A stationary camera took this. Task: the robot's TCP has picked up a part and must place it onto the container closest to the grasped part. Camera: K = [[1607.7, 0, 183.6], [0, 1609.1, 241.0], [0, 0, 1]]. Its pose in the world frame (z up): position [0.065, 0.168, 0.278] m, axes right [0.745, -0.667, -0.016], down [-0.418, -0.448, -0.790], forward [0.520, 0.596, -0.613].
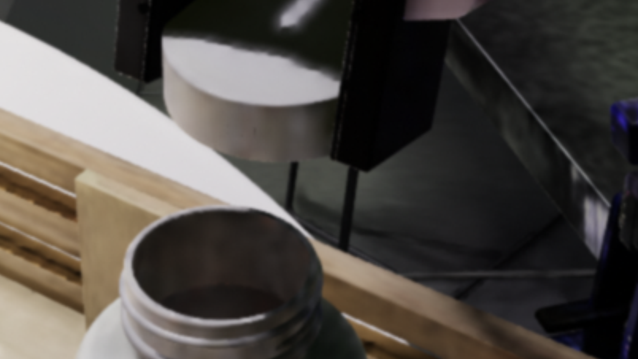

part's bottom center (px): [282, 87]
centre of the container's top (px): [220, 260]
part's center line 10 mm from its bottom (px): [282, 38]
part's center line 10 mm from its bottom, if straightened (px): [284, 35]
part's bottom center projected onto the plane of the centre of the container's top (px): [278, 249]
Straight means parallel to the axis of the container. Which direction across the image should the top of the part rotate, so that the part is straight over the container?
Right
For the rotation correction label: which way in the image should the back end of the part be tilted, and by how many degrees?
Right, 2°
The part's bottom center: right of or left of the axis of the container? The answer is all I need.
right
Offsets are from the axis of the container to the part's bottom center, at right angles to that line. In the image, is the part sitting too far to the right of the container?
Yes
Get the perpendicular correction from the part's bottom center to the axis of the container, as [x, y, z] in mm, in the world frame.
[-10.0, 4.6, 0.0]
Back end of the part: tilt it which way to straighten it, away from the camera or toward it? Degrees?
Away from the camera, 4°
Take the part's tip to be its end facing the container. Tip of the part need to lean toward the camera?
Yes
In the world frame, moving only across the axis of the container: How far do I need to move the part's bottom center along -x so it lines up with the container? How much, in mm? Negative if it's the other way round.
10.0
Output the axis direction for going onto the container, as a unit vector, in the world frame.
[0.00, 0.00, -1.00]
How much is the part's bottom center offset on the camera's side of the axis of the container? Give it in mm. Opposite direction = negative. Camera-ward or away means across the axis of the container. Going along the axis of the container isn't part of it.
-3.6
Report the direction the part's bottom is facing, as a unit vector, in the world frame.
[0.07, 0.03, -1.00]
